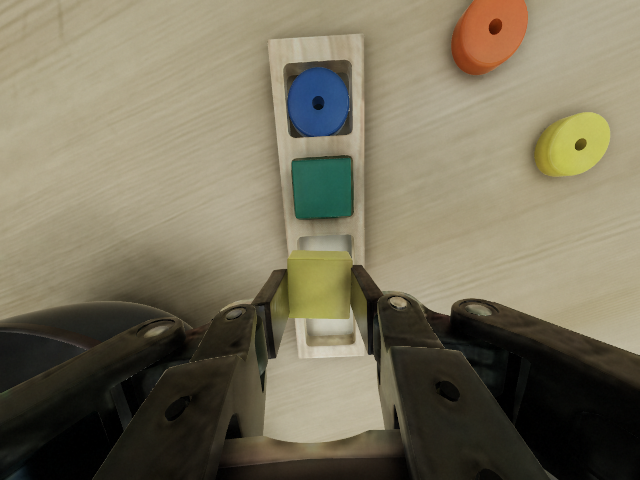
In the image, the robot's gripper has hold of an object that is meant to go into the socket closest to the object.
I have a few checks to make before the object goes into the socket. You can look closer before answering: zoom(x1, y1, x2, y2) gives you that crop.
zoom(220, 190, 360, 330)
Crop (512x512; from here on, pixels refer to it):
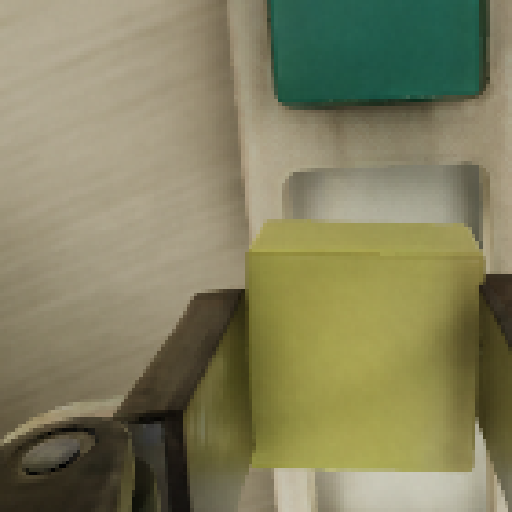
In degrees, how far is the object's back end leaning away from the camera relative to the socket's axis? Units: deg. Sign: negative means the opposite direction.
-2
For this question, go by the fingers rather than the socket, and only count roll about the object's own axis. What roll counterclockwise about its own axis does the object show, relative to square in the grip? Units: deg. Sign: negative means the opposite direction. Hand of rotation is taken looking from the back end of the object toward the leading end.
-5
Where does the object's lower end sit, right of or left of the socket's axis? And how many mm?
left, 5.0 mm
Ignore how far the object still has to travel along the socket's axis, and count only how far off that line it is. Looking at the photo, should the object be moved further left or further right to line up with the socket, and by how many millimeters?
Further right, 5.0 mm
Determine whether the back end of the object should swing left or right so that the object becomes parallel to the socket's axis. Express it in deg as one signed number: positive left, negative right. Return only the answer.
0
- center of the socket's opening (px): (390, 263)
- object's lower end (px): (363, 318)
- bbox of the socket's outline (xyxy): [280, 160, 494, 360]
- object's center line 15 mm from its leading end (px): (363, 360)
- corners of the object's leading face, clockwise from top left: (263, 218), (468, 222), (458, 413), (264, 409)
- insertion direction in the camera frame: [0.00, -0.23, 0.97]
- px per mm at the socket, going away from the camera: 4.9
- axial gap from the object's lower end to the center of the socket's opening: 25.9 mm
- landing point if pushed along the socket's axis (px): (364, 263)
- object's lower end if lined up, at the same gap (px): (395, 319)
